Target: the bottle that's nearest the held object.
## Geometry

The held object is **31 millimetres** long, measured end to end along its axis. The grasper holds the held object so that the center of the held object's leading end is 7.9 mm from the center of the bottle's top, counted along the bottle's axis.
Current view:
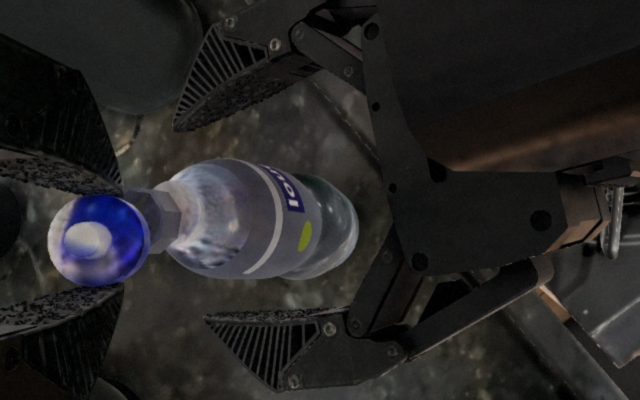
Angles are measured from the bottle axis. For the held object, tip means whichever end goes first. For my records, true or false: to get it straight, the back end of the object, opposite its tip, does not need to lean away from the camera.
False
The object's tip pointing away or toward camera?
away
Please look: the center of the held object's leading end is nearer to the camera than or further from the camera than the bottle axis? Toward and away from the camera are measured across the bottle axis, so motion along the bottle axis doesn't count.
Further
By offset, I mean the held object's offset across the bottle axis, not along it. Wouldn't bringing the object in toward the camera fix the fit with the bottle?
Yes
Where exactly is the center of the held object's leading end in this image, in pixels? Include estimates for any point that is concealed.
(106, 240)
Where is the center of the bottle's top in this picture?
(134, 219)
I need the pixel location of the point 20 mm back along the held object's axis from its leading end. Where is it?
(91, 240)
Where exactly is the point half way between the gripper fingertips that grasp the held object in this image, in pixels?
(106, 240)
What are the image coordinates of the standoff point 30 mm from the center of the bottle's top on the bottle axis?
(78, 215)
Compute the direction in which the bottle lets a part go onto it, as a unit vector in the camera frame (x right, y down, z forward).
[0.28, 0.07, 0.96]
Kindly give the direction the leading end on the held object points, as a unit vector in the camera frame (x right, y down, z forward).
[-0.12, 0.07, 0.99]
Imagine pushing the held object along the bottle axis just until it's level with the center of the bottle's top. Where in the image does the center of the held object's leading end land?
(119, 240)
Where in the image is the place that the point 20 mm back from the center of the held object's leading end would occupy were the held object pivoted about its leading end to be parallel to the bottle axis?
(66, 239)
